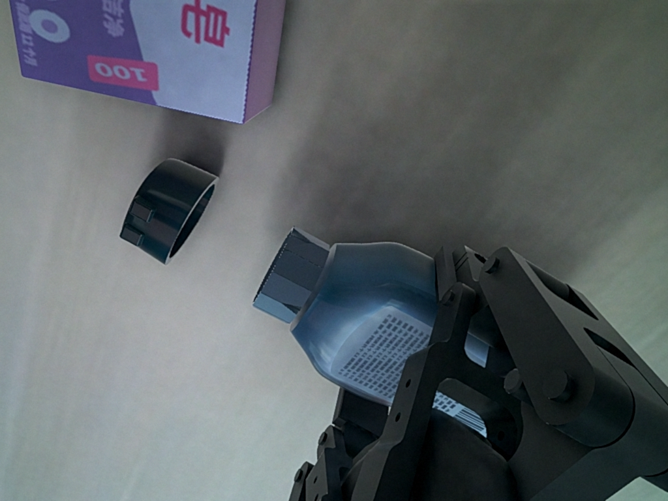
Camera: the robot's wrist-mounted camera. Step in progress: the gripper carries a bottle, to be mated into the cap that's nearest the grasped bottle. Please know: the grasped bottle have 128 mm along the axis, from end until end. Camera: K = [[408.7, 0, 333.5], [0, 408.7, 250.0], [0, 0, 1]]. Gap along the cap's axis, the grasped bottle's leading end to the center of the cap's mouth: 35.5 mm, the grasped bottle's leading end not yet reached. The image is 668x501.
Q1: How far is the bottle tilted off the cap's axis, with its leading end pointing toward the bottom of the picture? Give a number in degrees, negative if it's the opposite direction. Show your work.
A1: Leading end at (272, 265)
50 mm back along its center line: (380, 323)
If it were straight, that would be at (377, 324)
The difference has a component of 2.4 px toward the top of the picture
At about 2.44 px/mm, that's 2.4 / 2.44 = 1.0 mm
Its back end leans asin(1.0 / 50) = 1° that way, so its leading end points toward the bottom of the picture
So: 1
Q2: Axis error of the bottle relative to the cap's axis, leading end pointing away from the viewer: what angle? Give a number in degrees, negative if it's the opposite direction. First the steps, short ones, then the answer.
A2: If it were straight, the bottle would be seen about 95° from end-on
It's seen about 92° from end-on
Its back end leans 95 - 92 = 3° toward the viewer, so its leading end points away from the viewer
So: 3
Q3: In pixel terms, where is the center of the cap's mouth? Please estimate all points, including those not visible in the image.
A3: (192, 220)
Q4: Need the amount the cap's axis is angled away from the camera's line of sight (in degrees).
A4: 83 deg
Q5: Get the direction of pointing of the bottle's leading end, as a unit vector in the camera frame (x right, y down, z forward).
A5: [-0.86, -0.48, -0.16]
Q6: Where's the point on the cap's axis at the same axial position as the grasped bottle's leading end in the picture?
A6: (269, 263)
